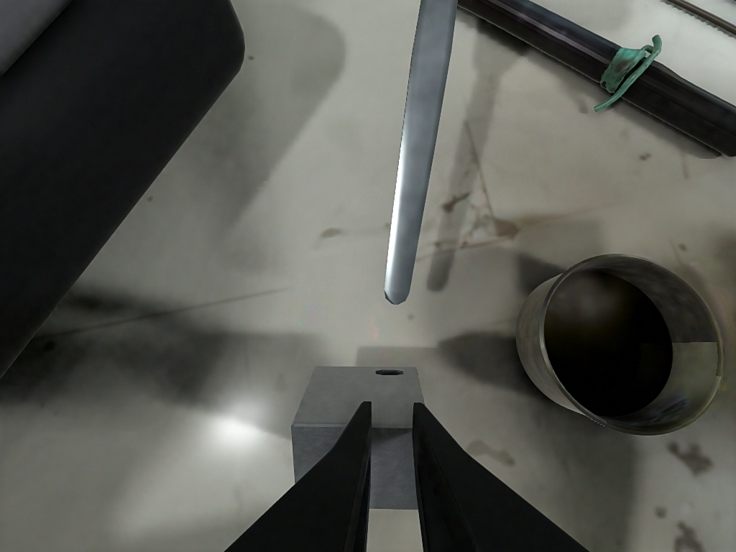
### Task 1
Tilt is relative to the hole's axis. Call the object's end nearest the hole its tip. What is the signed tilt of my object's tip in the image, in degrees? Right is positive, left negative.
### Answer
-8°

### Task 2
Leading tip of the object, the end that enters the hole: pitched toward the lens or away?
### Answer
Toward the lens

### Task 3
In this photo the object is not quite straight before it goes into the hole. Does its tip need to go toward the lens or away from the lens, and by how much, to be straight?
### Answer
Away from the lens, 6°

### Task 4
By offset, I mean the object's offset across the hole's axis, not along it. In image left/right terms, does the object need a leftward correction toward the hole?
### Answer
Yes

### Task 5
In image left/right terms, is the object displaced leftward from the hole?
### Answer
No
